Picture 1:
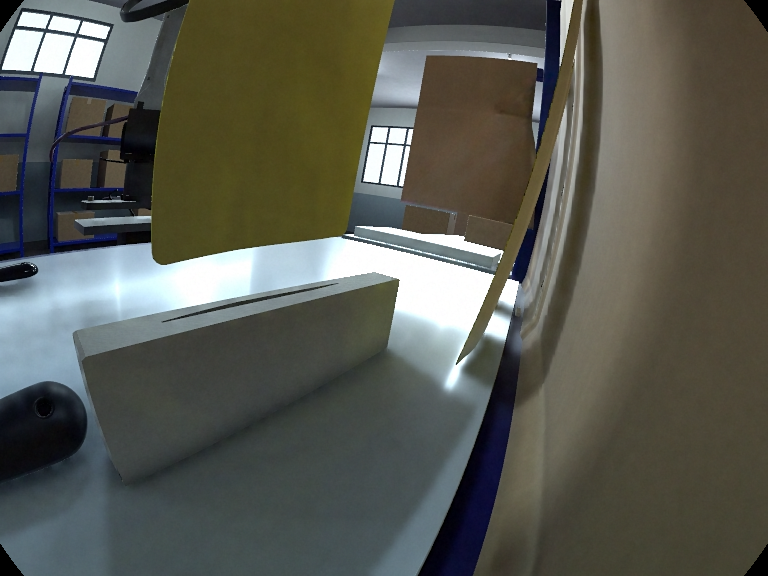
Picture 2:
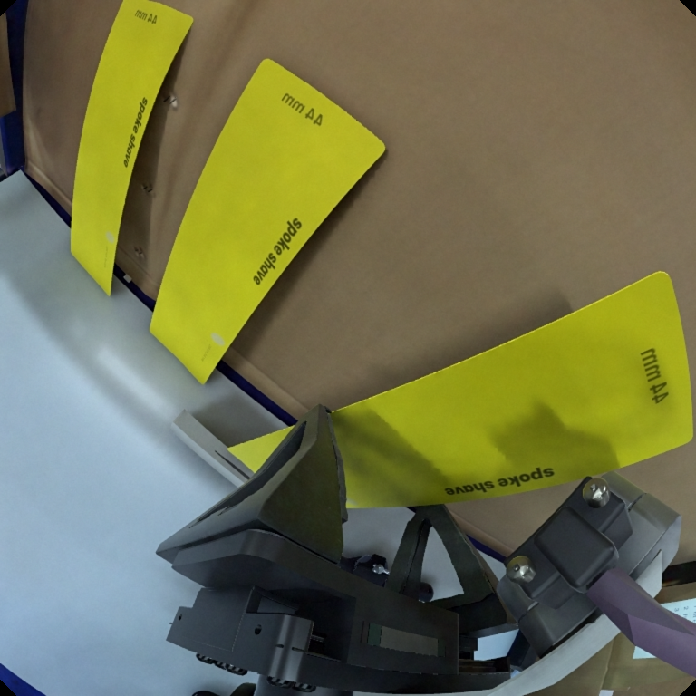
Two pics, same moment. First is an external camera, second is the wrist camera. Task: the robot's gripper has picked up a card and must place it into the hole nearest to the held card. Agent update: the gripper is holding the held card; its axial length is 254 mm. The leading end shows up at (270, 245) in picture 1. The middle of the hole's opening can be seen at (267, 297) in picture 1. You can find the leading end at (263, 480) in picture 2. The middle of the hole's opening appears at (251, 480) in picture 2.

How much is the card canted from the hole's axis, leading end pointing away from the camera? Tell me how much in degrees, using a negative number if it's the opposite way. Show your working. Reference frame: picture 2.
If it were straight, the card would be seen about 19° from end-on
It's seen about 25° from end-on
Its rear end leans 25 - 19 = 6° away from the camera, so its leading end points toward the camera
Answer: -6
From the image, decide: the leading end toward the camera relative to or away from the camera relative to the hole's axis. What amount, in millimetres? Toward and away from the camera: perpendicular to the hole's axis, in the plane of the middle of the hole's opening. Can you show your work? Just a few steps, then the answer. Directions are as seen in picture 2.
Picture 2: leading end at (263, 480), hole at (251, 480)
Picture 1: leading end at (270, 245), hole at (267, 297)
Let g be the gap along the axis, d the offset away from picture 2's camera, and s the offset downward in picture 2
s ≈ 0.1 mm
In picture 2 it looks 9.1 mm out along the axis: 0.29 g + 0.96 d = 9.1
In picture 1 it looks 15.5 mm out along the axis: 0.95 g - 0.32 d + 0.04 s = 15.5
Solving: g = 17.7 mm, d = 4.1 mm
Answer: away, 4.1 mm
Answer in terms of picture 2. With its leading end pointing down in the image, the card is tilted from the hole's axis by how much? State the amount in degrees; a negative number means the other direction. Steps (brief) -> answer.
Leading end at (263, 480)
50 mm back along its center line: (296, 477)
If it were straight, that would be at (288, 478)
The difference has a component of 0.5 px up in the image
At about 1.55 px/mm, that's 0.5 / 1.55 = 0.3 mm
Its rear end leans asin(0.3 / 50) = 0° that way
Answer: 0
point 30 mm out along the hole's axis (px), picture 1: (277, 204)
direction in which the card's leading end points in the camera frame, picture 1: [-0.20, 0.92, 0.35]
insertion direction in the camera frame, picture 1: [-0.17, 0.95, 0.25]
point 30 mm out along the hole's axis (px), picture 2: (263, 480)
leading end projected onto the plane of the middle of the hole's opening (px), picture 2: (256, 480)
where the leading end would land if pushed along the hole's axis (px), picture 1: (265, 301)
